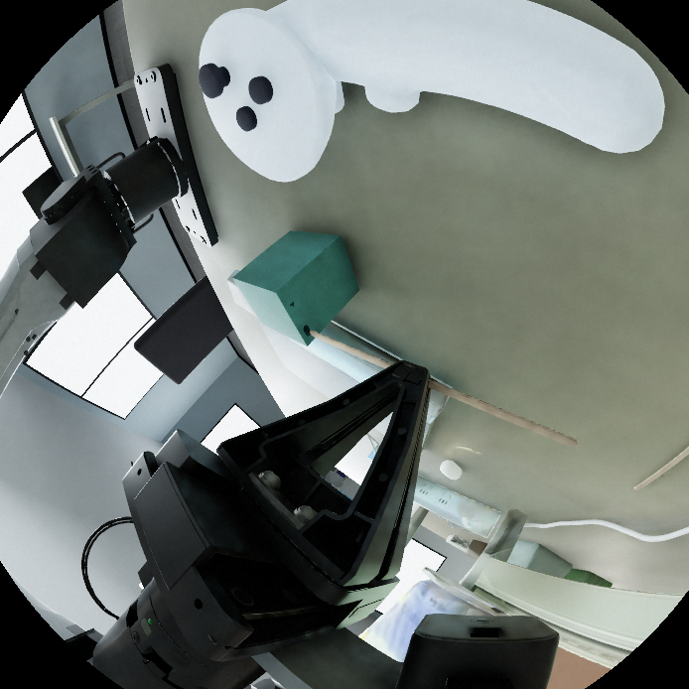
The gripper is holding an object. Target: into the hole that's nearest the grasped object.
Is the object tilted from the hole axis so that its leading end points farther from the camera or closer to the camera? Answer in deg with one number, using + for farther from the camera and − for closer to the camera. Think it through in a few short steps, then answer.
If it were straight, the object would be seen about 47° from end-on
It's seen about 41° from end-on
Its rear end leans 47 - 41 = 6° closer to the camera, so its leading end points farther from the camera
=> 6
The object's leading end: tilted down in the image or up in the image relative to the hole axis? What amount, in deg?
0°
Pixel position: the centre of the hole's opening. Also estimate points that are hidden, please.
x=307, y=330
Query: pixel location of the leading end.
x=310, y=332
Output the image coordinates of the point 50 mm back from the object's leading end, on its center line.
x=377, y=361
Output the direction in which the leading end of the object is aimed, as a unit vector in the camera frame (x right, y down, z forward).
[-0.71, -0.28, 0.65]
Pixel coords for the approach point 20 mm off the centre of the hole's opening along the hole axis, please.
x=332, y=341
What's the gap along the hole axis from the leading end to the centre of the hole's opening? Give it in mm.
3.1 mm
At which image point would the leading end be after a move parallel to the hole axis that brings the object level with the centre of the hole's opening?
x=307, y=331
